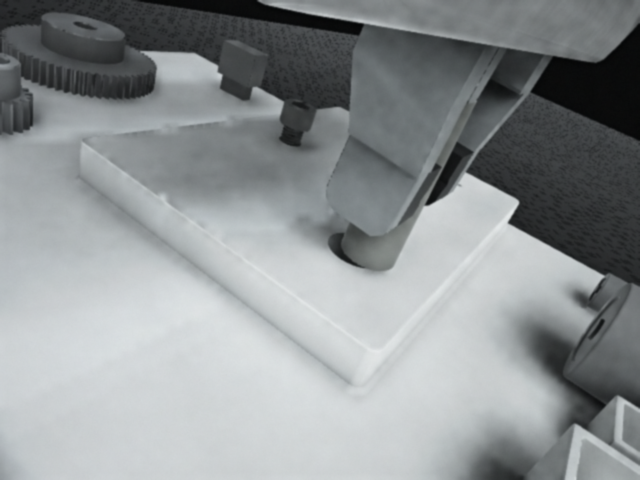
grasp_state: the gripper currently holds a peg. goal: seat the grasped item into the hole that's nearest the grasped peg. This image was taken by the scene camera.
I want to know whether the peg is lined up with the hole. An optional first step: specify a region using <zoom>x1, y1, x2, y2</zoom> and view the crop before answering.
<zoom>300, 190, 450, 340</zoom>
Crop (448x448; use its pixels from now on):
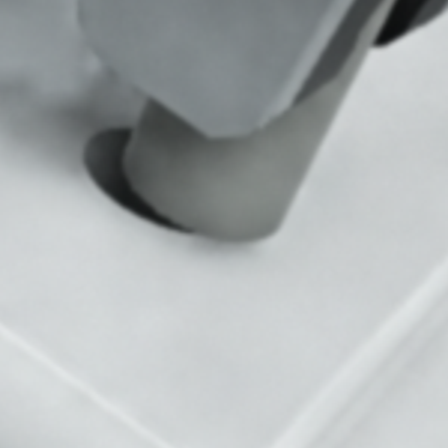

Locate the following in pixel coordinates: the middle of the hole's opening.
x=167, y=178

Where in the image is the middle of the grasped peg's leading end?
x=201, y=191

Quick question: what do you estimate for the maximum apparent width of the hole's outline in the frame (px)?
177

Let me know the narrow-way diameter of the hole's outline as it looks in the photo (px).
86

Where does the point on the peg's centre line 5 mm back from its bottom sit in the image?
x=221, y=148

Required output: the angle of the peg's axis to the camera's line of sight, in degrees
61

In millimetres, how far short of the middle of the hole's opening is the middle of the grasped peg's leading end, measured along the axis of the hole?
0.9 mm

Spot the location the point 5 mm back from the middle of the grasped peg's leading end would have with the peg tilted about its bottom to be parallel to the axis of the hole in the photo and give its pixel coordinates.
x=220, y=148

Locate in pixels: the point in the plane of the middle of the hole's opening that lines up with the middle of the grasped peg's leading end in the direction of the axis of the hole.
x=198, y=198

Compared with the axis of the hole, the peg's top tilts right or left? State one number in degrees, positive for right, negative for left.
0

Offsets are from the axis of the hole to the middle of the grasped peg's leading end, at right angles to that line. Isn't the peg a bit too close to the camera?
Yes

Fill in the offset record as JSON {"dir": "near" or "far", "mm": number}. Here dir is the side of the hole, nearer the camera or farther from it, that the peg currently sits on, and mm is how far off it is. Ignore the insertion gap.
{"dir": "near", "mm": 1.2}
